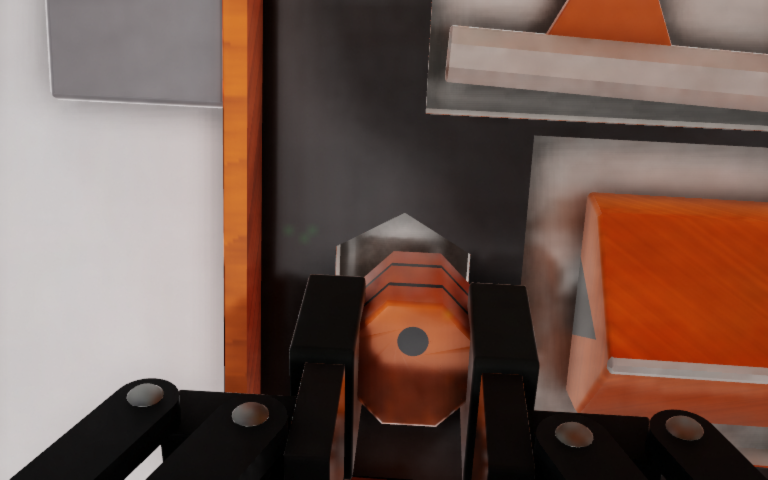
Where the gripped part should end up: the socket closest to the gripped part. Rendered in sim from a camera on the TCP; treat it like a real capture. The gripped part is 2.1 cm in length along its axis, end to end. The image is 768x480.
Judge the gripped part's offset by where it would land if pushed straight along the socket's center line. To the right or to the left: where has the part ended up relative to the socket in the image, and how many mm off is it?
To the right, 2.0 mm
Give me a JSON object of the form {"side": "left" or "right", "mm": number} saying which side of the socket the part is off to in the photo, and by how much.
{"side": "right", "mm": 2.0}
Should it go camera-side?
Yes.
